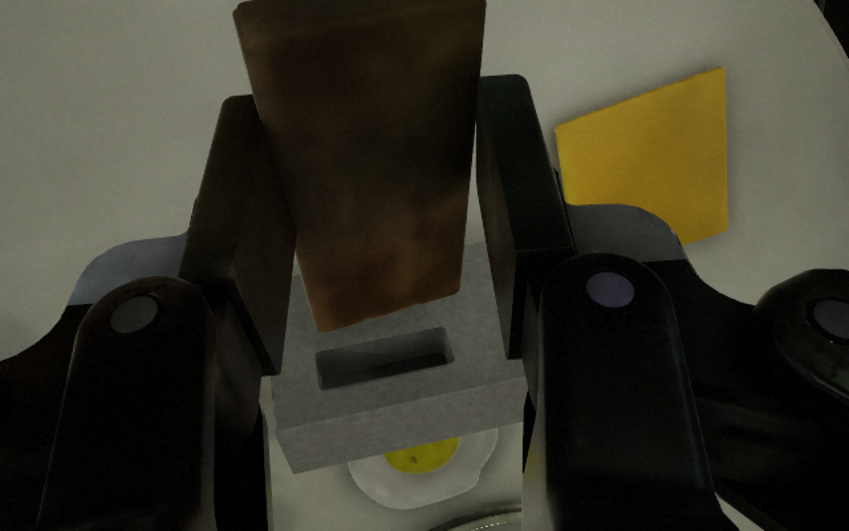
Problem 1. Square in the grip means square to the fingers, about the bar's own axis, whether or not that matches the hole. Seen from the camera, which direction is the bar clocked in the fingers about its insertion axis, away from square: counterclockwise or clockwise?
counterclockwise
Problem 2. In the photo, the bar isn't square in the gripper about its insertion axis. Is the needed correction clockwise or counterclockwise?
Clockwise
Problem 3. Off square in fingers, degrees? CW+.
-16.6°
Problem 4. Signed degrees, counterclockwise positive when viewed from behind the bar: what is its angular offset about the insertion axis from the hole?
+6.8
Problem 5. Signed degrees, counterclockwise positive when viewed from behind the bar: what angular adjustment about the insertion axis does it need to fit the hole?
-6.8
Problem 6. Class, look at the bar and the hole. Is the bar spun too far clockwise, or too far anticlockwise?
anticlockwise
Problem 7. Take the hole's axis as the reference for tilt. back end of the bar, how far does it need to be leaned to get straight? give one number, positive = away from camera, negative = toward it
+3.5°
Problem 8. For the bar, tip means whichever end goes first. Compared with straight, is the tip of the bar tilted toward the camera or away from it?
The tip is tilted 3.5° away from the camera.
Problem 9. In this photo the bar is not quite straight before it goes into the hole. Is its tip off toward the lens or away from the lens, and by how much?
Away from the lens, 3.5°
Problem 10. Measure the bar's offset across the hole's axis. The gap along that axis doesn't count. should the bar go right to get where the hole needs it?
no
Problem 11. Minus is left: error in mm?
1.7 mm
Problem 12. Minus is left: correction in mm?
-1.7 mm
